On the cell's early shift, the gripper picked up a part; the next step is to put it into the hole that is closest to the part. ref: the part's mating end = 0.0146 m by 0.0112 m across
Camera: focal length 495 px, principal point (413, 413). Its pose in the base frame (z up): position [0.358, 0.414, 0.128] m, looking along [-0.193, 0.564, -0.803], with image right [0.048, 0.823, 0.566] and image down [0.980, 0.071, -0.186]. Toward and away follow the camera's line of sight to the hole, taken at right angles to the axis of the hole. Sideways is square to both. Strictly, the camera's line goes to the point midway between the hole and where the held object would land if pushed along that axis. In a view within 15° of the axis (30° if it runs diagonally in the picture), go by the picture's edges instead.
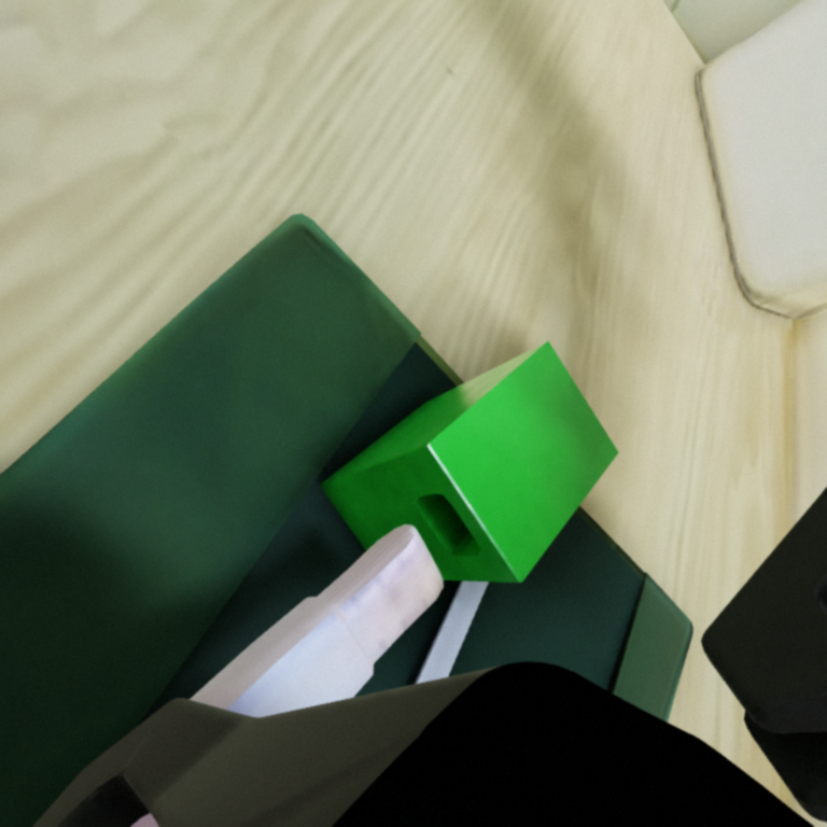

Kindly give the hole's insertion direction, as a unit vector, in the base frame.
[-0.57, 0.82, 0.00]
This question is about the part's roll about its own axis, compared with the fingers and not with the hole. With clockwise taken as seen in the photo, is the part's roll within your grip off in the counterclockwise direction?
No
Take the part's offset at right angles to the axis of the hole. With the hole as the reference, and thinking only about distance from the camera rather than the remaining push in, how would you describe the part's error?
Closer to the camera than the target
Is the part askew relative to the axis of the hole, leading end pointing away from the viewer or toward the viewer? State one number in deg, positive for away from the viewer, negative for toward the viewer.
-1
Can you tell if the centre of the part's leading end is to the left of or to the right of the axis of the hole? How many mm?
0.3 mm right
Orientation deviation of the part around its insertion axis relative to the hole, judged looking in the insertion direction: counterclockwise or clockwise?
clockwise
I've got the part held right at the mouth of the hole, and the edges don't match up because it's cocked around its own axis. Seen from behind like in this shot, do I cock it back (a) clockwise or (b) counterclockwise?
b
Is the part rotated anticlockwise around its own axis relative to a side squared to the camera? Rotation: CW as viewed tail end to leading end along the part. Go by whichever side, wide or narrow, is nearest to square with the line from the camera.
No
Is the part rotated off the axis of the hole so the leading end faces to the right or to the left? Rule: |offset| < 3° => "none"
none
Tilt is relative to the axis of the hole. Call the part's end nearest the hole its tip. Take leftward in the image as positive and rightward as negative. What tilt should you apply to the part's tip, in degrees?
2°
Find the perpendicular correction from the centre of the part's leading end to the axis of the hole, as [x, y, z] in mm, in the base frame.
[0.6, 0.4, -2.1]
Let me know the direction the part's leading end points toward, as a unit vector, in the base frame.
[-0.56, 0.83, 0.03]
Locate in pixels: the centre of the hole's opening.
(446, 526)
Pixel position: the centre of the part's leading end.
(423, 552)
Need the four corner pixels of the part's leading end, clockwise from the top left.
(397, 522), (419, 525), (451, 582), (427, 576)
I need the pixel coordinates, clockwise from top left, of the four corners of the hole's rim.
(410, 498), (442, 491), (485, 555), (450, 556)
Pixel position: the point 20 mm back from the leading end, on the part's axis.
(344, 629)
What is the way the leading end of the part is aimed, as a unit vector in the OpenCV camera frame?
[0.68, -0.49, 0.55]
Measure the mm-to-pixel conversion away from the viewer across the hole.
2.4
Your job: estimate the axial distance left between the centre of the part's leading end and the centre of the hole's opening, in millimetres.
8.7
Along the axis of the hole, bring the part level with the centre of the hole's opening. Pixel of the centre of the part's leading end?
(451, 523)
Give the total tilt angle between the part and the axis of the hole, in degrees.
2
